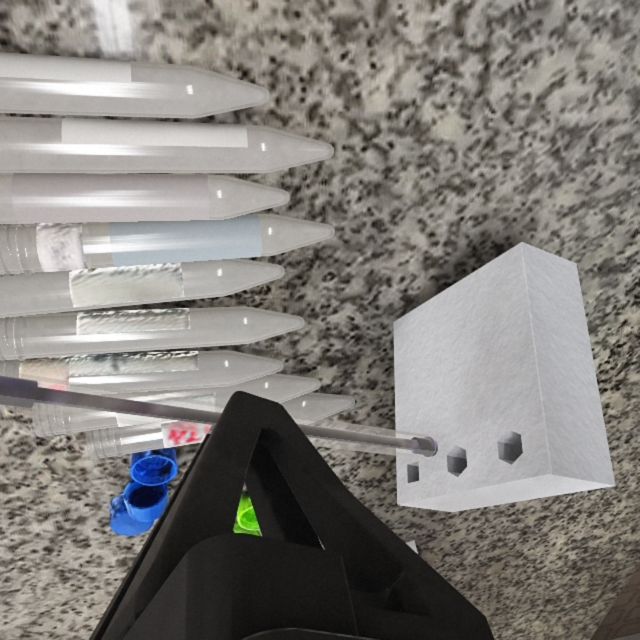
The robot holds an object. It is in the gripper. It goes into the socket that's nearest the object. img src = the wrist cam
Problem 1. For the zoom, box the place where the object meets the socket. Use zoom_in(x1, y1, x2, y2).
zoom_in(340, 380, 530, 570)
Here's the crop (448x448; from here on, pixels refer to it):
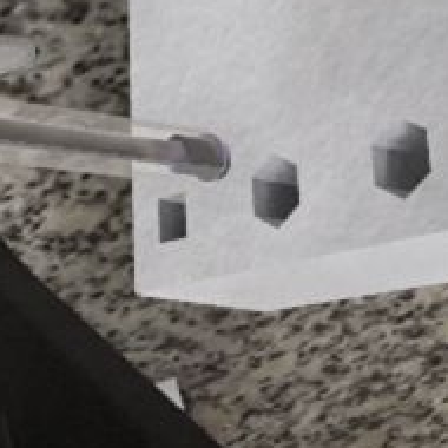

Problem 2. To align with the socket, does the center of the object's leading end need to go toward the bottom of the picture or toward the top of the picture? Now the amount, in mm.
2.9 mm down

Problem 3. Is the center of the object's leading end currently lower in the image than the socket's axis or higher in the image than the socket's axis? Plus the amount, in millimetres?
2.9 mm higher

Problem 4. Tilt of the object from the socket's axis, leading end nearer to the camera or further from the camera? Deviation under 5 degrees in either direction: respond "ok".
Further

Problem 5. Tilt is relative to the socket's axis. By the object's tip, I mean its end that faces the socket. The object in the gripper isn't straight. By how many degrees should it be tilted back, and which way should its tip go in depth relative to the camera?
10°, tip toward the camera

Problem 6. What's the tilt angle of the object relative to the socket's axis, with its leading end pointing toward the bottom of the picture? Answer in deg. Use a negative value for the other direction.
-2

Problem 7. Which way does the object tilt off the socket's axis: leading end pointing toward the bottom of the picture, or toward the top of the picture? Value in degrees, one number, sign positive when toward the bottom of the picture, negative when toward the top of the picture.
-2

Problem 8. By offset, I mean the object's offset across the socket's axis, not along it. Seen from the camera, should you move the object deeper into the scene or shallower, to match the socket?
Deeper
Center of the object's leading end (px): [216, 159]
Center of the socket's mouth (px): [275, 190]
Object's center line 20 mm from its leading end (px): [113, 145]
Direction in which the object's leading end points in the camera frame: [0.79, 0.21, 0.57]
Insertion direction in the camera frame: [0.88, 0.23, 0.42]
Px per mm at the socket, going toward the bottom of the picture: 6.9
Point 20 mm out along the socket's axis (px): [165, 171]
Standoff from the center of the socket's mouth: 13.8 mm
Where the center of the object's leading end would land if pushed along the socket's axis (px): [291, 172]
